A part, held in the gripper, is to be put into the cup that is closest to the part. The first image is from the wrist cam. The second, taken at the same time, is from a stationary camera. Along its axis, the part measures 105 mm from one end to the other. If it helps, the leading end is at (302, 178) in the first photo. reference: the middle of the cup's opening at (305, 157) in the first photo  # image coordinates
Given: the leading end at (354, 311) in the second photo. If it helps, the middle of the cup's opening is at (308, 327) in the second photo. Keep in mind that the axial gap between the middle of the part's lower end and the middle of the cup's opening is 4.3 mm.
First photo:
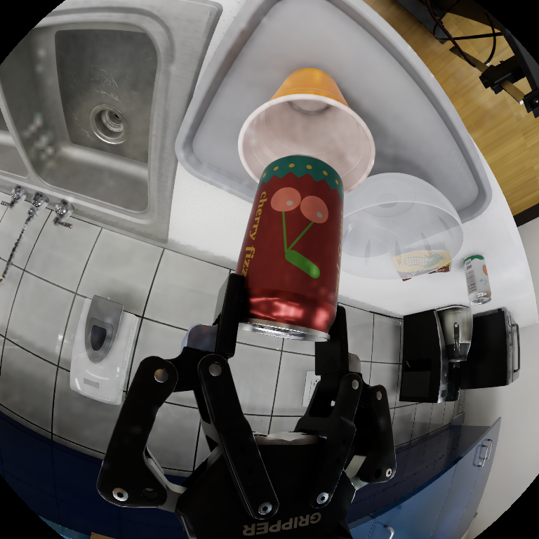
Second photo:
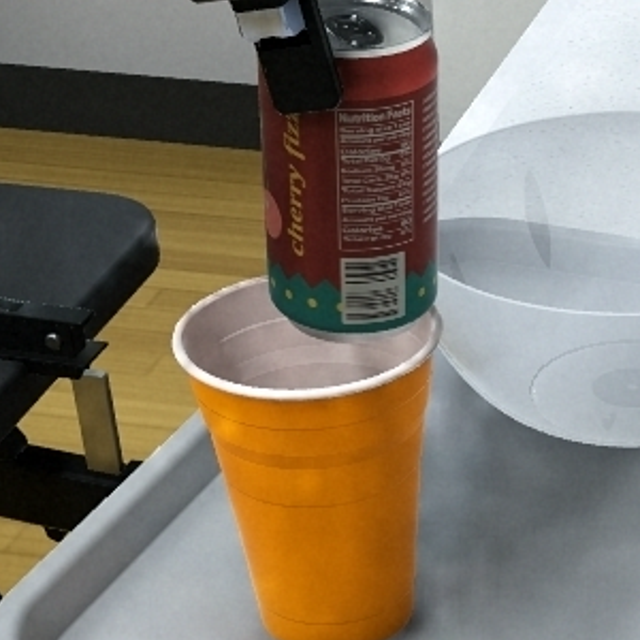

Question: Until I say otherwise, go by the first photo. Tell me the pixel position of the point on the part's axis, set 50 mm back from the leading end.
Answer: (293, 240)
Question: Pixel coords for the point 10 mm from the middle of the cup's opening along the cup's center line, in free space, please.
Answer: (305, 166)
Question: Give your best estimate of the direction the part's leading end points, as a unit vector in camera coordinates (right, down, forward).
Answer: [0.18, -0.92, 0.34]
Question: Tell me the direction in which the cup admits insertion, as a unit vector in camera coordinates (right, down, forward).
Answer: [0.15, -0.91, 0.39]
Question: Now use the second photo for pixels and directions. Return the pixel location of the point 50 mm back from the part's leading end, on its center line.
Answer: (351, 177)
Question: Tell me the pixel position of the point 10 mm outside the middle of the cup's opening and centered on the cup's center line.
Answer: (305, 301)
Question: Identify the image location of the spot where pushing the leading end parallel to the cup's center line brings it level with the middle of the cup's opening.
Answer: (355, 322)
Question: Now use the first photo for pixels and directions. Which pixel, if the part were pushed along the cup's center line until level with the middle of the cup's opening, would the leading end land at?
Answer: (303, 174)
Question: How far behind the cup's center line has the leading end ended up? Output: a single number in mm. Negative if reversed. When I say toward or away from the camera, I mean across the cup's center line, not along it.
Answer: 16
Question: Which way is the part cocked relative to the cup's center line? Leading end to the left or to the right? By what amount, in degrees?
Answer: right, 2°
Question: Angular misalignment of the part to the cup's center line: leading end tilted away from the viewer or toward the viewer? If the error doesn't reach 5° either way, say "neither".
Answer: neither
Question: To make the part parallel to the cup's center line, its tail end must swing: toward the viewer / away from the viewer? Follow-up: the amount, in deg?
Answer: toward, 3°
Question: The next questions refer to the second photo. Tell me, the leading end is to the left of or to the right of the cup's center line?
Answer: right
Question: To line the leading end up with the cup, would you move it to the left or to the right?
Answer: left
